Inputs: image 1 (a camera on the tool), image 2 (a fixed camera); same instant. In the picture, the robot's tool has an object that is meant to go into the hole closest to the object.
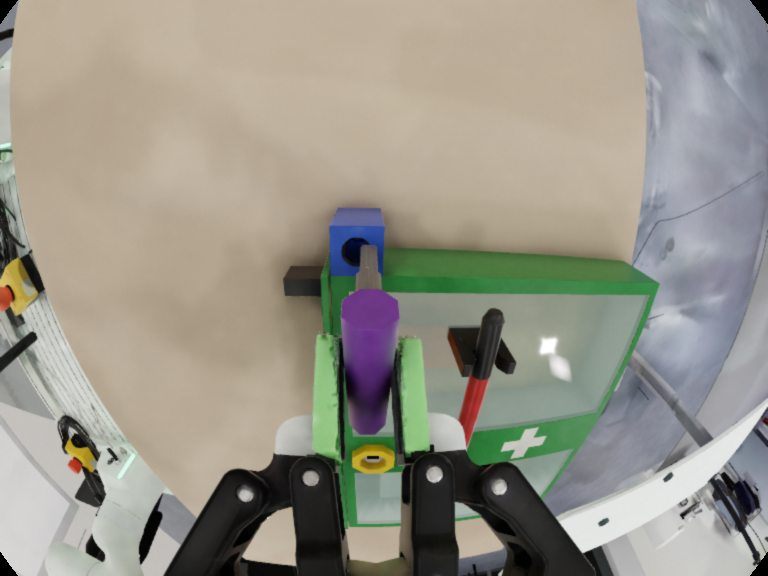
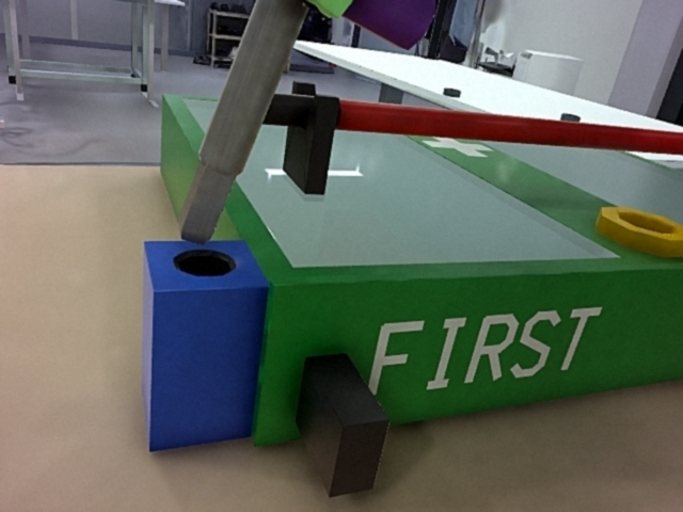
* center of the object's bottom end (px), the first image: [368, 249]
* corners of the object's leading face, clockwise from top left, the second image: [176, 229], [201, 236], [205, 246], [179, 240]
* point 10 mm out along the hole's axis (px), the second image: [207, 227]
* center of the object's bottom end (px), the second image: [190, 238]
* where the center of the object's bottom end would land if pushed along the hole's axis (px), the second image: [190, 252]
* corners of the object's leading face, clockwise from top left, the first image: [361, 243], [376, 244], [375, 255], [361, 255]
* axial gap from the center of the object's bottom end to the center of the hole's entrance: 4 mm
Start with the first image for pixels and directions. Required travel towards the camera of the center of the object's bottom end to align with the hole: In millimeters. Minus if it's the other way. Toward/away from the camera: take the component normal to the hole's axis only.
-3
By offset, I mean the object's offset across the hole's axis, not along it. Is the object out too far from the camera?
No
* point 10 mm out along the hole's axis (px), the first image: [356, 258]
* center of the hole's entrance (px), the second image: [205, 262]
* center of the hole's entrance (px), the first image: [356, 252]
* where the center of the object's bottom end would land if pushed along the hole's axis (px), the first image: [368, 247]
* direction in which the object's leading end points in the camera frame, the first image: [-0.03, -0.67, 0.74]
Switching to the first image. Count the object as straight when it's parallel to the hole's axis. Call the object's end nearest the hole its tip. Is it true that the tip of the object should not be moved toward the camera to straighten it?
Yes
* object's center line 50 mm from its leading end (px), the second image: [262, 55]
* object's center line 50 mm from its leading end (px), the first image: [368, 324]
